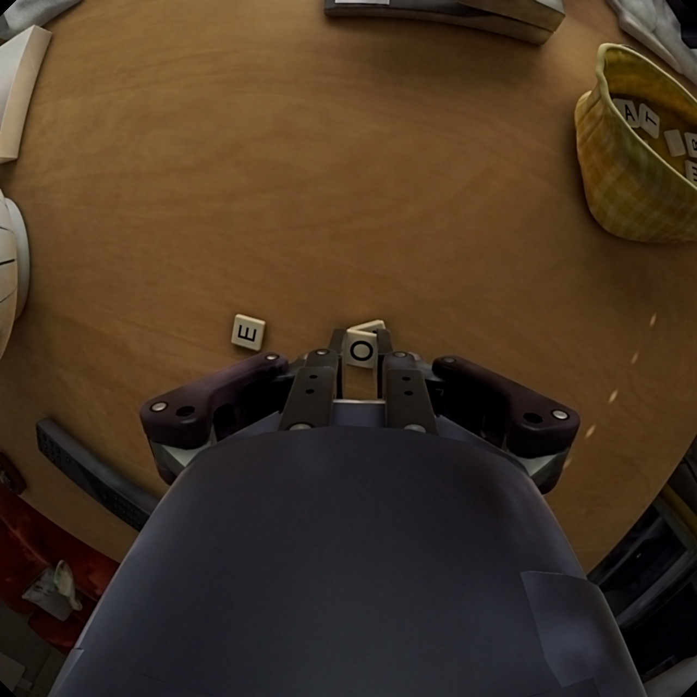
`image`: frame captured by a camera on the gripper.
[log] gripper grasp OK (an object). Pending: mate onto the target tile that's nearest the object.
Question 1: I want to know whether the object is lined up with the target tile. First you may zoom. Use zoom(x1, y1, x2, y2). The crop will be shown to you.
zoom(330, 310, 430, 410)
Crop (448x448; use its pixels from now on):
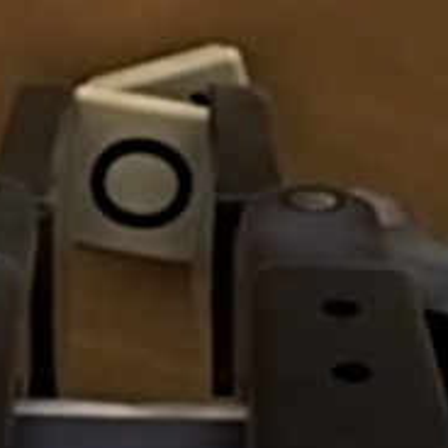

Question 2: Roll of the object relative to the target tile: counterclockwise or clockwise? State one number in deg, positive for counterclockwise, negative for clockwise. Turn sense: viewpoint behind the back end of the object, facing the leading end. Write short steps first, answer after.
Across its leading end, its midline runs from [61, 159] to [220, 187]
Matched to the target tile, that would run from [64, 194] to [219, 152]
So it's rolled about 27° clockwise
Final answer: -27

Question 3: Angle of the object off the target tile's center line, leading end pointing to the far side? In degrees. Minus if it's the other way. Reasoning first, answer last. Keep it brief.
If it were straight, the object would be seen about 20° from end-on
It's seen about 16° from end-on
Its back end leans 20 - 16 = 4° to the near side, so its leading end points to the far side
Final answer: 4

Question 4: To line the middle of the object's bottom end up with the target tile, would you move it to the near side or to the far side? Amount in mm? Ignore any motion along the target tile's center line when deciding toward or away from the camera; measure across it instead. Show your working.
Leading end at [141, 173], target tile at [185, 140]
Gap along the axis ≈ 12.9 mm
Pushed straight on, it lands at [142, 138]
Its miss has a component of 2.7 px to the near side
Scale that way ≈ 7.62 px/mm
Offset = 2.7 / 7.62 = 0.4 mm
Final answer: 0.4 mm to the far side

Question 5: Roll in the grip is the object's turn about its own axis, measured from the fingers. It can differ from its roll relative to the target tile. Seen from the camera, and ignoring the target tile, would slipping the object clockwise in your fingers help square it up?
No

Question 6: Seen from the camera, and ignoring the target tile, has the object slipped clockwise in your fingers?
Yes

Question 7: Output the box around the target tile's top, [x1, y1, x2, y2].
[90, 50, 277, 228]

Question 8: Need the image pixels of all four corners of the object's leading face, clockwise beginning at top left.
[75, 81], [236, 110], [204, 262], [48, 234]

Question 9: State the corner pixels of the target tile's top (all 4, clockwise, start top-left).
[90, 91], [238, 50], [277, 189], [133, 228]

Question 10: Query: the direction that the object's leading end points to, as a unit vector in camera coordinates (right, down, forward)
[0.05, -0.27, 0.96]

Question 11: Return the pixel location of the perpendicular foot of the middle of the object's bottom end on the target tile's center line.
[187, 175]
